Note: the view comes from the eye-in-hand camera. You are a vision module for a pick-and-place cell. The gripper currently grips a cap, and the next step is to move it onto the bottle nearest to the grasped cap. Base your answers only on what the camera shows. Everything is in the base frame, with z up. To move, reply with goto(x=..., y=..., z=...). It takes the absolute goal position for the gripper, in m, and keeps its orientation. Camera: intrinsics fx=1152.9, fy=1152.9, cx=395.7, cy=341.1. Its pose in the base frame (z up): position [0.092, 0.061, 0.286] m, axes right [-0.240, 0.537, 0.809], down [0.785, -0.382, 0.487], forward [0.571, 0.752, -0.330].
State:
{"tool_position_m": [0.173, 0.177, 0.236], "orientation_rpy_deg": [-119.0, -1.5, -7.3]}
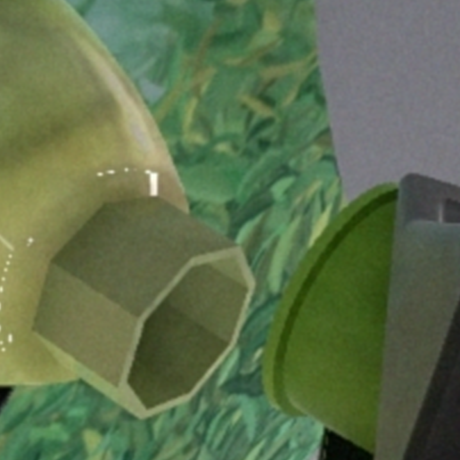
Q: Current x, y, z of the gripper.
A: [0.173, 0.177, 0.236]
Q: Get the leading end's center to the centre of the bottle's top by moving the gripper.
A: goto(x=0.186, y=0.170, z=0.219)
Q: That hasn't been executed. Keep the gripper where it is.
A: goto(x=0.173, y=0.177, z=0.236)
